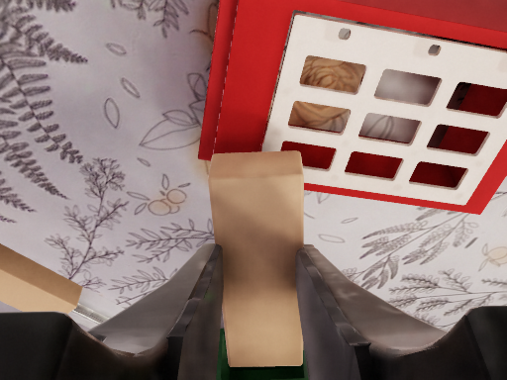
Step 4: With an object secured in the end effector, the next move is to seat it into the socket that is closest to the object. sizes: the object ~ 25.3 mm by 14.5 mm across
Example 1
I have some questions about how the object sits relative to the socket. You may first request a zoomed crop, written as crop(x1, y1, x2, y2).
crop(150, 90, 440, 380)
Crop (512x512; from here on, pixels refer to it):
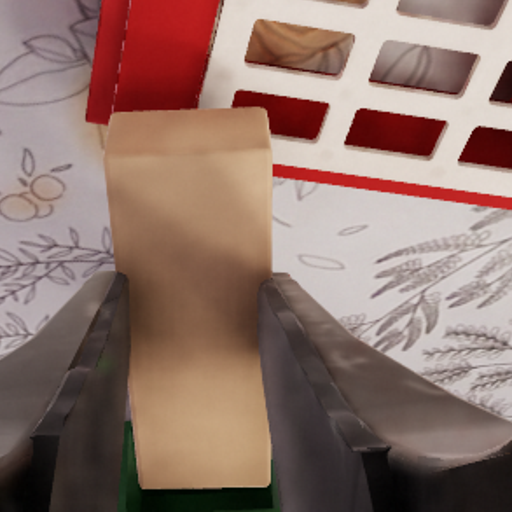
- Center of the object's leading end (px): (204, 460)

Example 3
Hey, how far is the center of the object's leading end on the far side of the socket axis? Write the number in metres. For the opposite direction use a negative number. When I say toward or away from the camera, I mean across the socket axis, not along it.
0.000

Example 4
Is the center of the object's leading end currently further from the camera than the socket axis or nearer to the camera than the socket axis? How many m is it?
0.000 m
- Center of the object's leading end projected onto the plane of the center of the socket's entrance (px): (205, 467)
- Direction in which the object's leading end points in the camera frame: [0.05, 0.85, 0.53]

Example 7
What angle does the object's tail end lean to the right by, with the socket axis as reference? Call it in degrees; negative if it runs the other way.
1

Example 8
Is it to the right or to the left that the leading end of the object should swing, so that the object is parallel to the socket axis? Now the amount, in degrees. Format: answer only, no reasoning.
Right, 1°

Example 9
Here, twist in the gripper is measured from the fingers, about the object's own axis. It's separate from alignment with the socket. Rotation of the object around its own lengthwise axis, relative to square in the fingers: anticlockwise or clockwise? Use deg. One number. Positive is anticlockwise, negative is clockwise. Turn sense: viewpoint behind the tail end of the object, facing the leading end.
-1
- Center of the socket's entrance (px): (201, 466)
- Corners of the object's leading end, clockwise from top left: (143, 433), (266, 430), (271, 489), (139, 491)
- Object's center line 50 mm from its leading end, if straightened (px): (191, 292)

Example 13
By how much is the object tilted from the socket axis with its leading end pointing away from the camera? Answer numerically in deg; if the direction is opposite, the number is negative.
-9

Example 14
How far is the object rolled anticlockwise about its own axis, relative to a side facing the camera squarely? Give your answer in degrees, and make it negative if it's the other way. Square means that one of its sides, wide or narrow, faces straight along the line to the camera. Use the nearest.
-2
